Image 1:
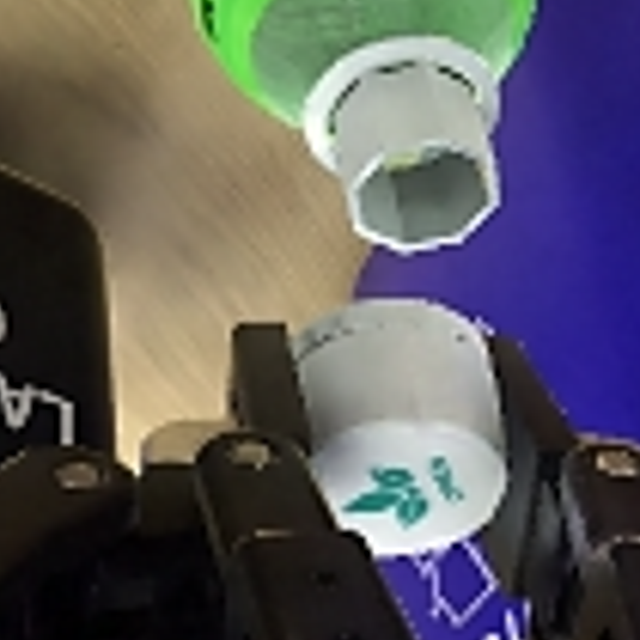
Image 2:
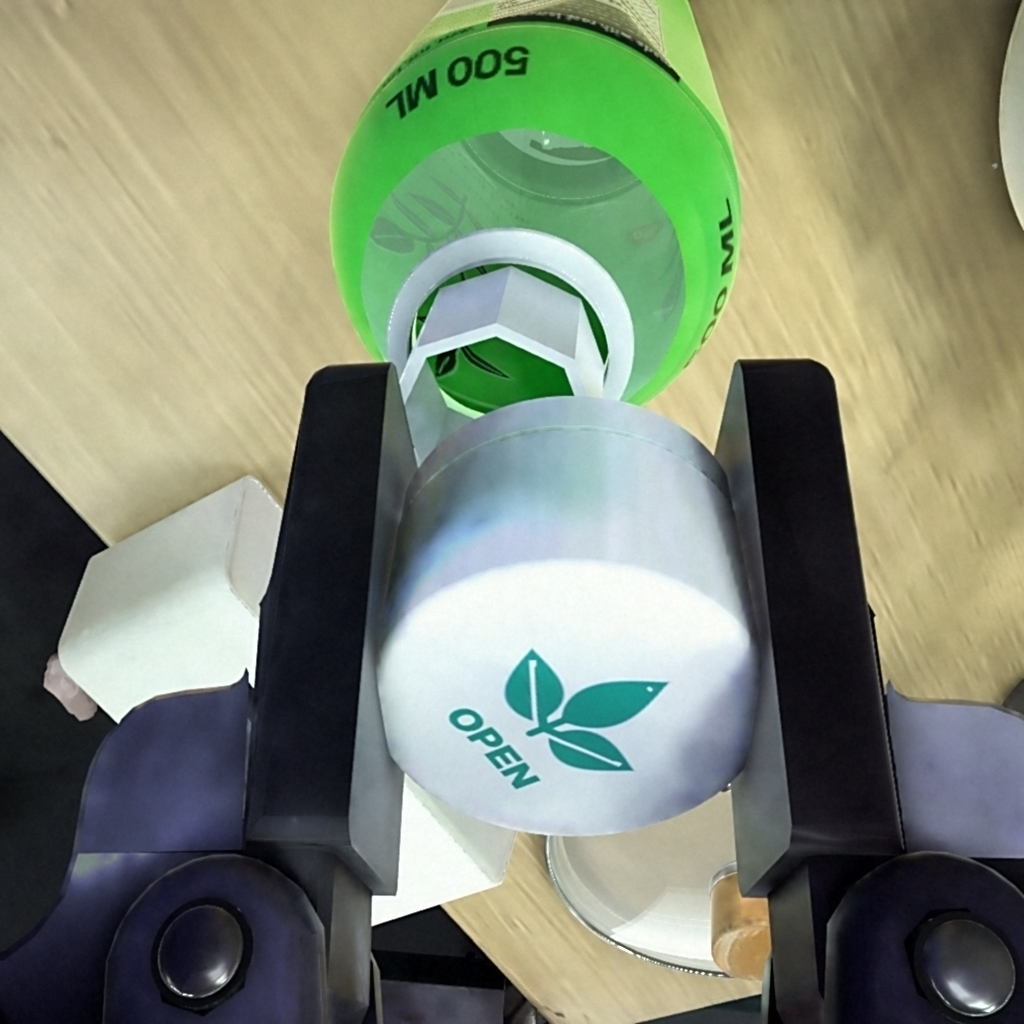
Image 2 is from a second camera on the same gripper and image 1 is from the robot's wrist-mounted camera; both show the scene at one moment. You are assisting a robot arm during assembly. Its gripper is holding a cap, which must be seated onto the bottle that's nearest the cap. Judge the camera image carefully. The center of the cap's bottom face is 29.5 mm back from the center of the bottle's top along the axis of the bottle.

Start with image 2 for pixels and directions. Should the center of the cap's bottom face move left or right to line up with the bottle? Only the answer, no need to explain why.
Left
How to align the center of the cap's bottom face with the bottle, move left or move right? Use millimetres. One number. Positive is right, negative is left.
-9.1
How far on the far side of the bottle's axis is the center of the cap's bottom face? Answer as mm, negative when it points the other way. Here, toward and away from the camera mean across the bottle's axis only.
-6.5
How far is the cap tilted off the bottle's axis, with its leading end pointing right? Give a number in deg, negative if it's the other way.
-4
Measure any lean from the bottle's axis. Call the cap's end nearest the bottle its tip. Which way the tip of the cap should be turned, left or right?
It should be turned to the right.
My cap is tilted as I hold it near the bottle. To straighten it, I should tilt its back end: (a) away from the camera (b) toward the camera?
b
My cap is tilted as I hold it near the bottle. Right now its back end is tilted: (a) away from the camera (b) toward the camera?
a
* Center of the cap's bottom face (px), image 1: [381, 373]
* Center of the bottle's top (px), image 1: [423, 197]
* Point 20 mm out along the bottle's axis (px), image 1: [447, 297]
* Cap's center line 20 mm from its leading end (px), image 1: [396, 491]
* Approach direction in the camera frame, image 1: [-0.05, -0.81, 0.59]
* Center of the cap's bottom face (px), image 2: [568, 537]
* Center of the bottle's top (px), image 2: [493, 422]
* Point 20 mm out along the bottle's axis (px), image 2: [471, 521]
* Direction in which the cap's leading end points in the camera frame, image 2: [0.04, -0.62, 0.79]
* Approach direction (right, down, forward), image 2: [0.09, -0.55, 0.83]
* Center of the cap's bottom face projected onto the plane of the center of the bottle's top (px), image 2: [581, 384]
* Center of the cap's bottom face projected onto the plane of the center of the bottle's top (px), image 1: [353, 219]
